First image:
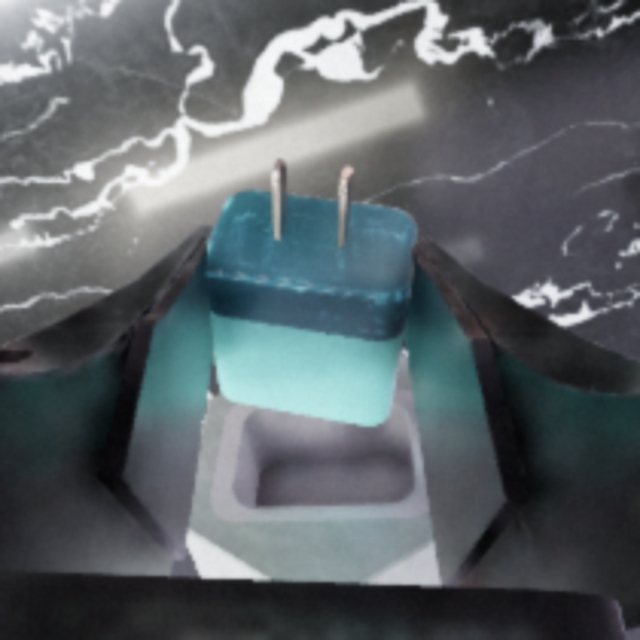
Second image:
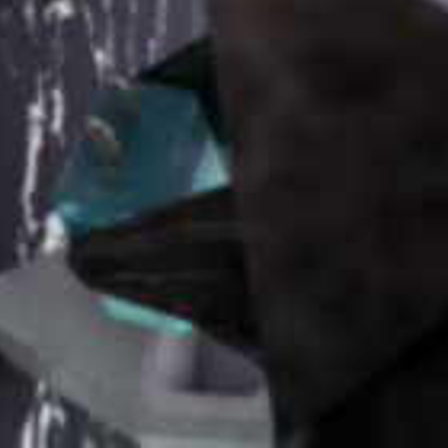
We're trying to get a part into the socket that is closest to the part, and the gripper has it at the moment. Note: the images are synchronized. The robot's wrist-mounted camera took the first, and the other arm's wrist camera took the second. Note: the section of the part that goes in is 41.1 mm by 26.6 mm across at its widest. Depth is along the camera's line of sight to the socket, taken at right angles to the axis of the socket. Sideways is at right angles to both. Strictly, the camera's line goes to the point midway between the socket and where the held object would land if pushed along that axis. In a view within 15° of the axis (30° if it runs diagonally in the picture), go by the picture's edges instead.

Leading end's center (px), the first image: (309, 374)
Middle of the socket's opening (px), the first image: (323, 450)
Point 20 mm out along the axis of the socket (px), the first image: (312, 398)
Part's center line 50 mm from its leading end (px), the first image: (311, 215)
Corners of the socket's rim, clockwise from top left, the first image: (245, 407), (407, 399), (417, 503), (228, 508)
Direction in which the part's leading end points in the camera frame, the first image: [0.01, 0.78, 0.62]
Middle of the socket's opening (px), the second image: (218, 306)
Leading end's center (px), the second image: (173, 259)
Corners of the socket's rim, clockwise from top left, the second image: (175, 224), (281, 225), (267, 398), (153, 390)
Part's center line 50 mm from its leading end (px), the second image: (118, 131)
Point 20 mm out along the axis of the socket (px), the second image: (189, 270)
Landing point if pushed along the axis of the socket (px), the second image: (210, 305)
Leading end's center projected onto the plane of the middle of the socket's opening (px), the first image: (324, 443)
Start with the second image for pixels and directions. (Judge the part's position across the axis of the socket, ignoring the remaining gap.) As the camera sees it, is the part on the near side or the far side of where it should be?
the far side
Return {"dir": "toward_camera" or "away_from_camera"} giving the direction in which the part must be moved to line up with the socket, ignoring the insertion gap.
{"dir": "toward_camera"}
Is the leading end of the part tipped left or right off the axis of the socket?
Left
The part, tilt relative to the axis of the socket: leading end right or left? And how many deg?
Left, 11°
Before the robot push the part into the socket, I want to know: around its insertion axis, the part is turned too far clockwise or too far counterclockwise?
Too far clockwise
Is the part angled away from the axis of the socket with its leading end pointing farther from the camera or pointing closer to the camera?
Closer
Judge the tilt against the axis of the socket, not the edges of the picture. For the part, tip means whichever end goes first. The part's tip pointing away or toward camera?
toward
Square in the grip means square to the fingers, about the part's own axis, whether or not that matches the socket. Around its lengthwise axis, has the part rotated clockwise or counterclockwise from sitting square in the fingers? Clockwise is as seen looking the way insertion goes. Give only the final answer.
Clockwise
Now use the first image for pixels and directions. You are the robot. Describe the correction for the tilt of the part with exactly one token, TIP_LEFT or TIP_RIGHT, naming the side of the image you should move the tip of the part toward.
TIP_RIGHT
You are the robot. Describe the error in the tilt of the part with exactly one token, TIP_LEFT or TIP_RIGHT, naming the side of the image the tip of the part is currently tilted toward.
TIP_LEFT
